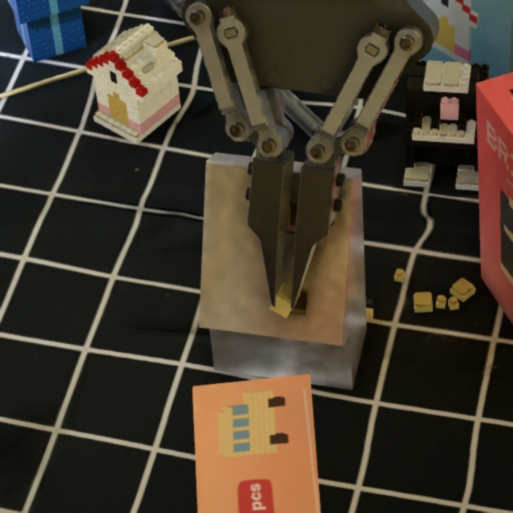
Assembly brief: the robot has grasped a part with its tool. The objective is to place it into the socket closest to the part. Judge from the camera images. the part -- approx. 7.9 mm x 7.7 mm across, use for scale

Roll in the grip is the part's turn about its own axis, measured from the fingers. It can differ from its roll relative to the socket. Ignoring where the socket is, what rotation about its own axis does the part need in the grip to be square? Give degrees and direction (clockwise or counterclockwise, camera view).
22° counterclockwise

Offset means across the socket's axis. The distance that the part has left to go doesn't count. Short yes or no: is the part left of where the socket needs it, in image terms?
Yes

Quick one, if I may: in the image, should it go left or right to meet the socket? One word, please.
right

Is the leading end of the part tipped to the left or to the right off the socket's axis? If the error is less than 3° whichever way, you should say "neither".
neither

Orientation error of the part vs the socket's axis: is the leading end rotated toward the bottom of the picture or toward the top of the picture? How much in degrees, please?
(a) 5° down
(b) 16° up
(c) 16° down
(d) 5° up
d

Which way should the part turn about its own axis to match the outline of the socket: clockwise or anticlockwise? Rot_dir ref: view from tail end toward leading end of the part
Anticlockwise

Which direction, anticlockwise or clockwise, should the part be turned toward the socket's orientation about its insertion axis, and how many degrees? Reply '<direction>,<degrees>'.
anticlockwise,24

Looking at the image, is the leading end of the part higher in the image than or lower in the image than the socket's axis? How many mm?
Higher, 3.7 mm

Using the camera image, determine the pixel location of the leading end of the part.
[288, 294]

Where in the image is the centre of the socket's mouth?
[294, 302]

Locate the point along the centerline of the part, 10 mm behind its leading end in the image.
[283, 304]

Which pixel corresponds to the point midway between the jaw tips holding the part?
[283, 312]

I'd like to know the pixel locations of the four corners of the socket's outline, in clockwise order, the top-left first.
[282, 288], [307, 291], [305, 316], [281, 312]

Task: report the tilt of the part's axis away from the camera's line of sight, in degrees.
27°

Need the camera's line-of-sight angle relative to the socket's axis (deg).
22°

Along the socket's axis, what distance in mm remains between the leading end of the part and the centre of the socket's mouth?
1.5 mm

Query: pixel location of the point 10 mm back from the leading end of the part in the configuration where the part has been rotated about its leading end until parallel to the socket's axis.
[283, 302]

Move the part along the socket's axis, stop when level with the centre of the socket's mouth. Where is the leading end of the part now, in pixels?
[289, 292]

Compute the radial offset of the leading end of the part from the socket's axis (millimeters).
4.1 mm
